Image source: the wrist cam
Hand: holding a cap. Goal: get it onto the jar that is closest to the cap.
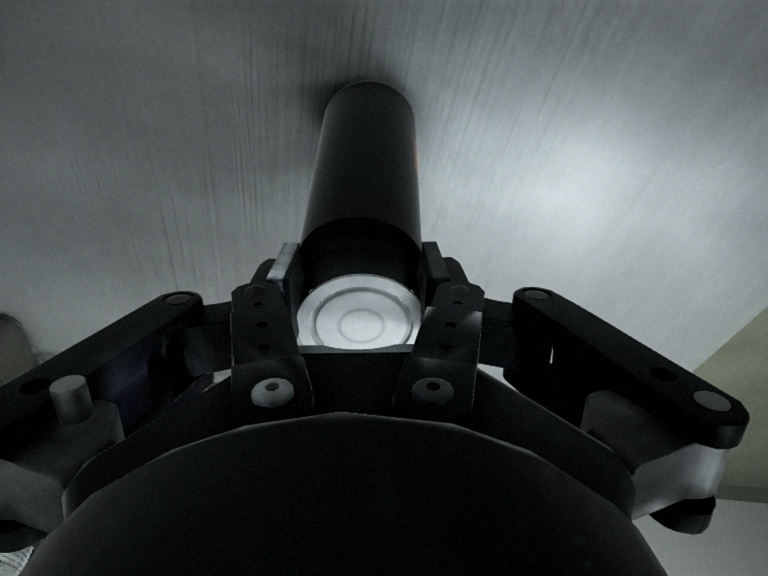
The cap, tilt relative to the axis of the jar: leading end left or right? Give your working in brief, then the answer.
Leading end at (361, 299)
10 mm back along its center line: (361, 320)
If it were straight, that would be at (359, 323)
The difference has a component of 1.7 px right
At about 3.16 px/mm, that's 1.7 / 3.16 = 0.5 mm
Its back end leans asin(0.5 / 10) = 3° that way, so its leading end points left
Answer: left
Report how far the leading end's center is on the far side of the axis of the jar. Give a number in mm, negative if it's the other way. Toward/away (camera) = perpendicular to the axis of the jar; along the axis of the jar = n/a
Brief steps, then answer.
Leading end at (361, 299), jar at (360, 266)
Gap along the axis ≈ 5.4 mm
Pushed straight on, it lands at (362, 287)
Its miss has a component of 21.2 px to the far side
Scale that way ≈ 2.08 px/mm
Offset = 21.2 / 2.08 = 10.2 mm
Answer: 10.2
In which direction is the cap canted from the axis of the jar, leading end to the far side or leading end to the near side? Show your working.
If it were straight, the cap would be seen about 49° from end-on
It's seen about 41° from end-on
Its back end leans 49 - 41 = 8° to the near side, so its leading end points to the far side
Answer: far side
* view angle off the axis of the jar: 45°
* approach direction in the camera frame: [0.02, -0.74, 0.67]
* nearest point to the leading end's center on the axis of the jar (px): (359, 278)
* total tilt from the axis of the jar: 9°
